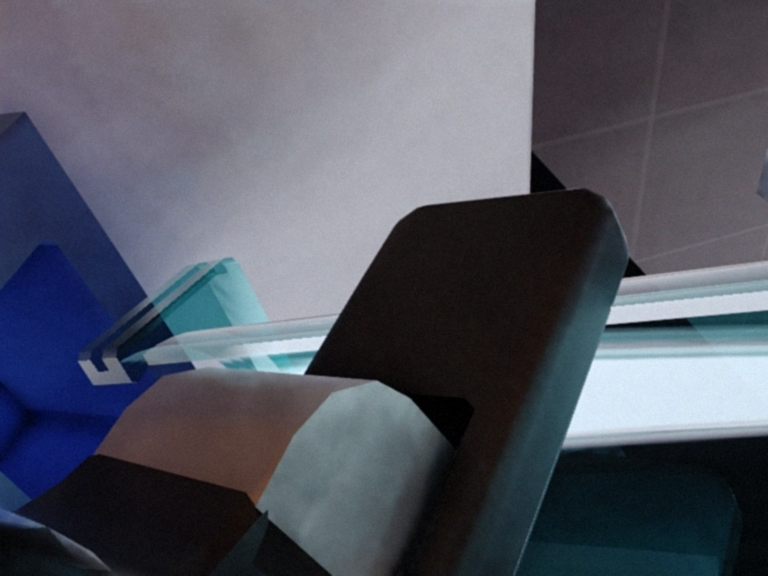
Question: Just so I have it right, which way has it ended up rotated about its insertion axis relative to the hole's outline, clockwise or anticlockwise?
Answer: Clockwise
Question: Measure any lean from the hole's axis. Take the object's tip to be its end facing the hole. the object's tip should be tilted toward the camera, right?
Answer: yes
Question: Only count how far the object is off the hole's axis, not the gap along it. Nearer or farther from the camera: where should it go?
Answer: nearer
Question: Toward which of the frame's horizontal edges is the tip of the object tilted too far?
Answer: Toward the bottom edge
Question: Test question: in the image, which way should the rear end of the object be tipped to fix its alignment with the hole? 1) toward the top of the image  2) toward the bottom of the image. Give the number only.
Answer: 2
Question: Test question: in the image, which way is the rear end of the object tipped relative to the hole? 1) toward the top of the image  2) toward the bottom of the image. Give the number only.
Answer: 1
